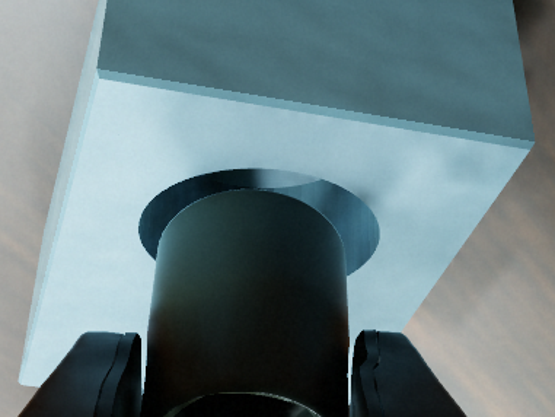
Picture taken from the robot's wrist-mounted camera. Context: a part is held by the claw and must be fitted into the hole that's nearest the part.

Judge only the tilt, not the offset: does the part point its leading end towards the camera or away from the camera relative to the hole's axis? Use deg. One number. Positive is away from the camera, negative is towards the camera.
+15
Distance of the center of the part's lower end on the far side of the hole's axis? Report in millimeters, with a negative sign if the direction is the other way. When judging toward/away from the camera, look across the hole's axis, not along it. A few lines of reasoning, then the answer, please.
Leading end at (251, 255), hole at (258, 235)
Gap along the axis ≈ 3.3 mm
Pushed straight in, it lands at (252, 220)
Its miss has a component of 14.4 px towards the camera
Scale that way ≈ 5.89 px/mm
Offset = 14.4 / 5.89 = 2.4 mm
Final answer: -2.4
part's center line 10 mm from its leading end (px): (247, 352)
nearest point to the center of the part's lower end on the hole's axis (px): (257, 269)
